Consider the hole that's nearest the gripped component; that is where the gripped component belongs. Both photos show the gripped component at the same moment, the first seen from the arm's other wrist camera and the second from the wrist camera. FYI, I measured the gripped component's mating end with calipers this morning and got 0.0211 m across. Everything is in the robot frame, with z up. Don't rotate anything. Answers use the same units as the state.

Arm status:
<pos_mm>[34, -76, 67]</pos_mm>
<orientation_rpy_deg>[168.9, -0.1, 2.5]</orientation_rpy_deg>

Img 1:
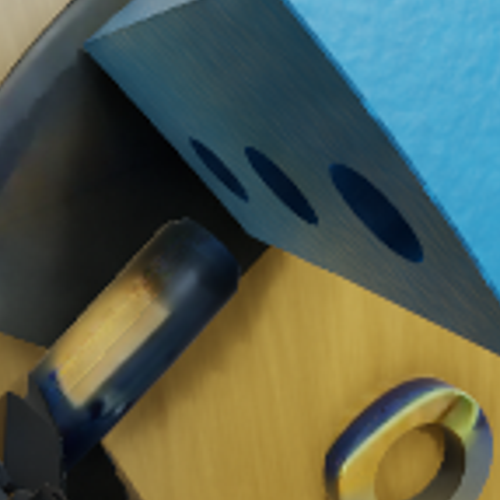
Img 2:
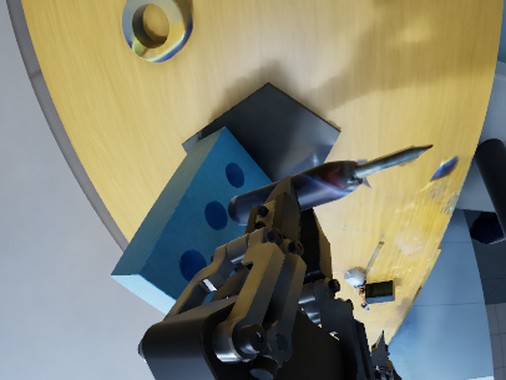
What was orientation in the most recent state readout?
[168.9, -0.1, 2.5]
